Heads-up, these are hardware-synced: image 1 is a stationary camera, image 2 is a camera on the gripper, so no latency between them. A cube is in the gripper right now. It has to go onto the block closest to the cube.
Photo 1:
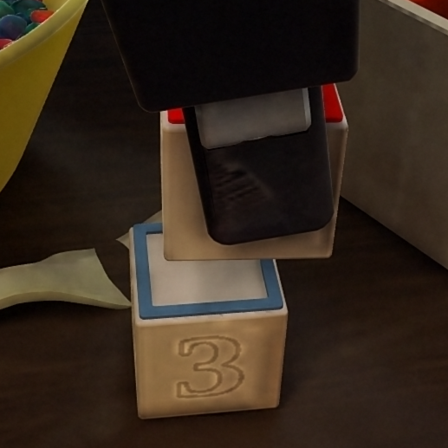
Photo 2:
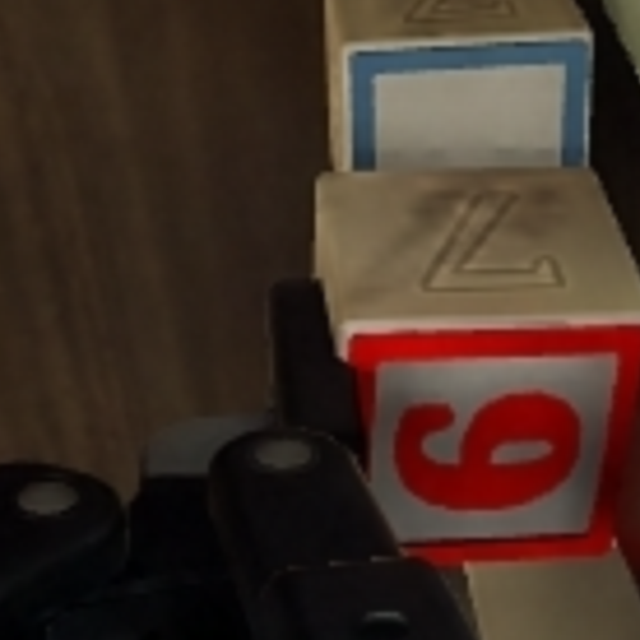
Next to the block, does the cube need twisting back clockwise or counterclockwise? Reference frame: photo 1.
counterclockwise

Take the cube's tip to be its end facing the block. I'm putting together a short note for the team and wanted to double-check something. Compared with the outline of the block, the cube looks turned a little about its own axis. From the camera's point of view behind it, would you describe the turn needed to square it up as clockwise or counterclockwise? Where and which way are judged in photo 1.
Counterclockwise

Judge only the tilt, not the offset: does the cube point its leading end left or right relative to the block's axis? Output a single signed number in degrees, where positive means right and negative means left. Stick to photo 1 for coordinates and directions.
0

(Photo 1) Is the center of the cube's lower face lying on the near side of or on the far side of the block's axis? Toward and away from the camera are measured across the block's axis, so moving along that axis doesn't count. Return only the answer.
Near side

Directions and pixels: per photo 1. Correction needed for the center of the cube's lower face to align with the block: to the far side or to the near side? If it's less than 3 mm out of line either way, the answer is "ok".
Far side
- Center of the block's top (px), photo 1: (205, 263)
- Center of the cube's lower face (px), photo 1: (241, 209)
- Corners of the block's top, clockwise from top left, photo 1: (131, 223), (262, 215), (285, 306), (138, 317)
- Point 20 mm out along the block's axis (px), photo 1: (206, 185)
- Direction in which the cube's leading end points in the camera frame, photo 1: [-0.03, 0.80, 0.60]
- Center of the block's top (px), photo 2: (470, 156)
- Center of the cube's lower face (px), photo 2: (447, 284)
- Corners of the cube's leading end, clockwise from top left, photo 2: (314, 167), (593, 163), (564, 388), (308, 396)
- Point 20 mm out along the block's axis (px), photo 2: (500, 243)
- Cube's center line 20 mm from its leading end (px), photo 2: (475, 391)
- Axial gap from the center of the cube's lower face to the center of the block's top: 18 mm
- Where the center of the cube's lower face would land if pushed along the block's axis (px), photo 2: (424, 203)
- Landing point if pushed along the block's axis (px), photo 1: (238, 279)
